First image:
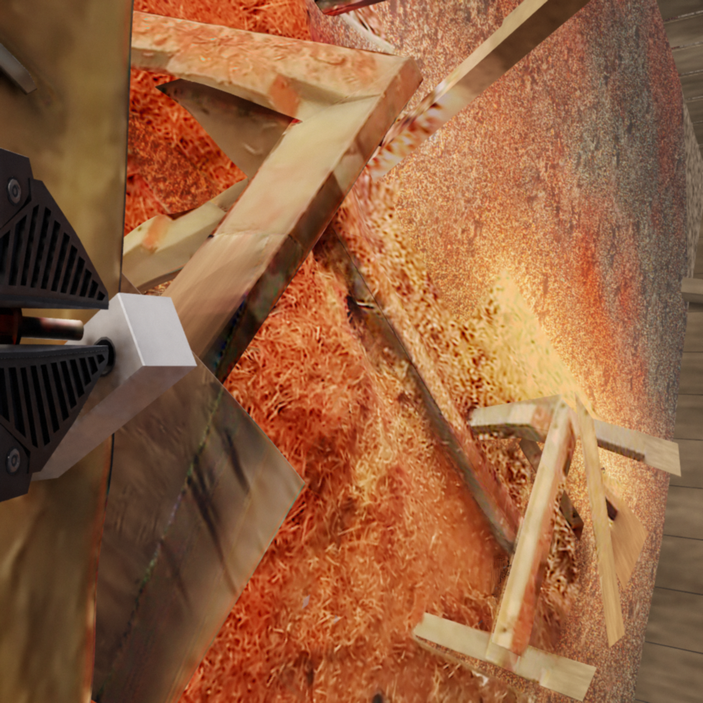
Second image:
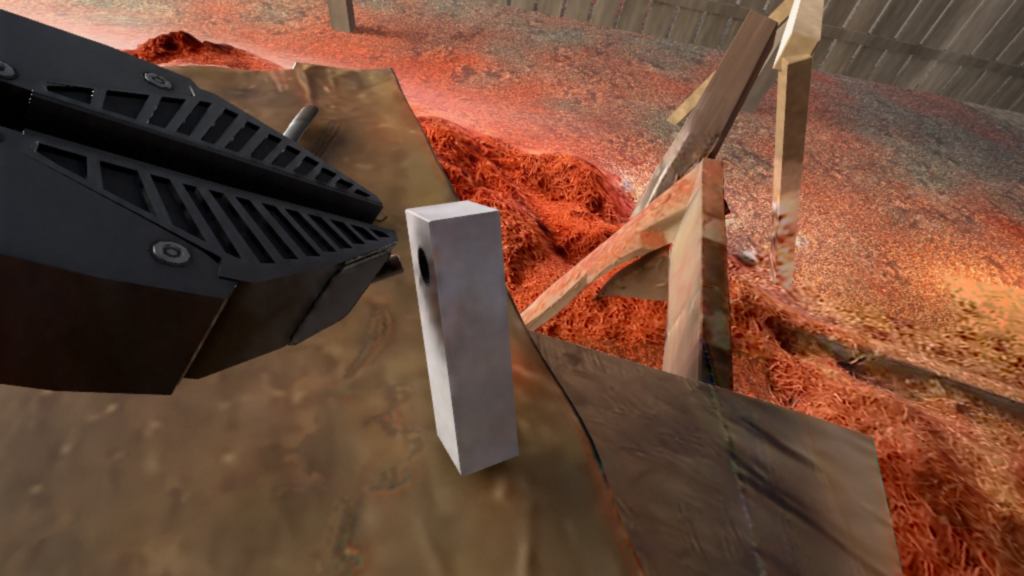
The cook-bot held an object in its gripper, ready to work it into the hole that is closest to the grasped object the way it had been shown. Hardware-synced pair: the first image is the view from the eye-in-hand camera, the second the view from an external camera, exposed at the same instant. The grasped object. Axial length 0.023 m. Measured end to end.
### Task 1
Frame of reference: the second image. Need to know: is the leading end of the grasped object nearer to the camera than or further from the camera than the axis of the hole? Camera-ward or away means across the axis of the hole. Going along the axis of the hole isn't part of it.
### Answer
Further

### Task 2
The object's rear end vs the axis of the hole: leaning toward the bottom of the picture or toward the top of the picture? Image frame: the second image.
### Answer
Down

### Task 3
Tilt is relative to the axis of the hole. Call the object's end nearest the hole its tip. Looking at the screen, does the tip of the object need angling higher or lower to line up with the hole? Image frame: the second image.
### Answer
Lower

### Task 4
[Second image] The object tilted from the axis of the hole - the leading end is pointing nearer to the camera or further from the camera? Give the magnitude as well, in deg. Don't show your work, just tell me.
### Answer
Nearer, 12 degrees

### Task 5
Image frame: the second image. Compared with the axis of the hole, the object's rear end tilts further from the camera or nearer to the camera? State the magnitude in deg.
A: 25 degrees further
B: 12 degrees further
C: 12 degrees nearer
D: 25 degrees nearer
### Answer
B
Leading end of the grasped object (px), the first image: [81, 330]
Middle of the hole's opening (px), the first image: [103, 356]
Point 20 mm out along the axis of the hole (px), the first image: [36, 356]
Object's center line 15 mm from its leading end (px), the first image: [23, 328]
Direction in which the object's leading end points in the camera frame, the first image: [0.78, 0.03, 0.62]
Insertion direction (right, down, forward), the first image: [0.59, 0.02, 0.81]
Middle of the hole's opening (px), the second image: [423, 266]
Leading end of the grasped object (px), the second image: [401, 263]
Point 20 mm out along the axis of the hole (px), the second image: [345, 281]
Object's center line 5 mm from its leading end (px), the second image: [384, 269]
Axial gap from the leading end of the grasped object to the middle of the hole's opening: 4 mm
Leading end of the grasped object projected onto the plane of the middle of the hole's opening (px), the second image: [415, 260]
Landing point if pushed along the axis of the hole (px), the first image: [93, 331]

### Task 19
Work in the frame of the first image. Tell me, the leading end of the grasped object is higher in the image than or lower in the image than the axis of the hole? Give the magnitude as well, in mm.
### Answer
Higher, 7 mm

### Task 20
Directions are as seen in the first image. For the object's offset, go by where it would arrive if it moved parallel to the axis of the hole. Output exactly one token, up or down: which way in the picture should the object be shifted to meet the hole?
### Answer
down
